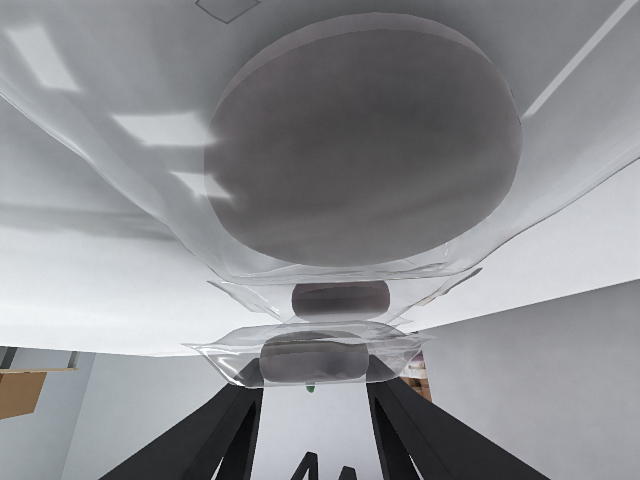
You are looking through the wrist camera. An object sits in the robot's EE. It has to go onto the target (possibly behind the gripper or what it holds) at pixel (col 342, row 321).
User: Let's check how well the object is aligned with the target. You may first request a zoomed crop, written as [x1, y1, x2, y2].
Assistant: [170, 100, 550, 480]
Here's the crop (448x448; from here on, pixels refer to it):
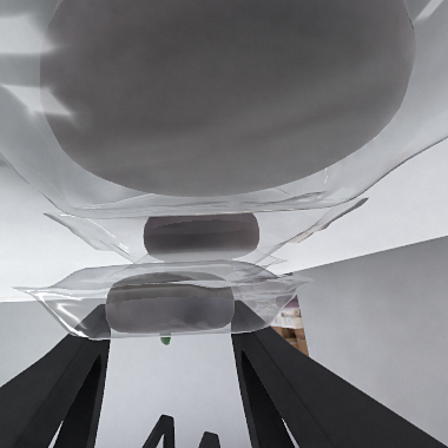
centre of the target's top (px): [203, 261]
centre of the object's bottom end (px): [169, 275]
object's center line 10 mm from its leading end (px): [170, 307]
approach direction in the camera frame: [-0.04, -0.91, 0.42]
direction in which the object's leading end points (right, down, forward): [-0.04, -0.87, 0.48]
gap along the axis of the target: 4.2 mm
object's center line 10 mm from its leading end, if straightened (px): [170, 307]
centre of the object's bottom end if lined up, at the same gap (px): [204, 273]
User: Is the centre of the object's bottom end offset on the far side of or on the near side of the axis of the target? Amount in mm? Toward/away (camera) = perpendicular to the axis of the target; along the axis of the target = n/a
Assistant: Unclear from this view: probably between 4.0 mm to the near side and 8.0 mm to the far side. I'd look again from closer, or from another side.
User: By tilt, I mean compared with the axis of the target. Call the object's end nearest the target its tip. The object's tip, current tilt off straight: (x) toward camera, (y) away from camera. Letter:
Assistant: y
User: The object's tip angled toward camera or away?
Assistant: away
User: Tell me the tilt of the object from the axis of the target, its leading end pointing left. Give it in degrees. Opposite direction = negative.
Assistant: 0
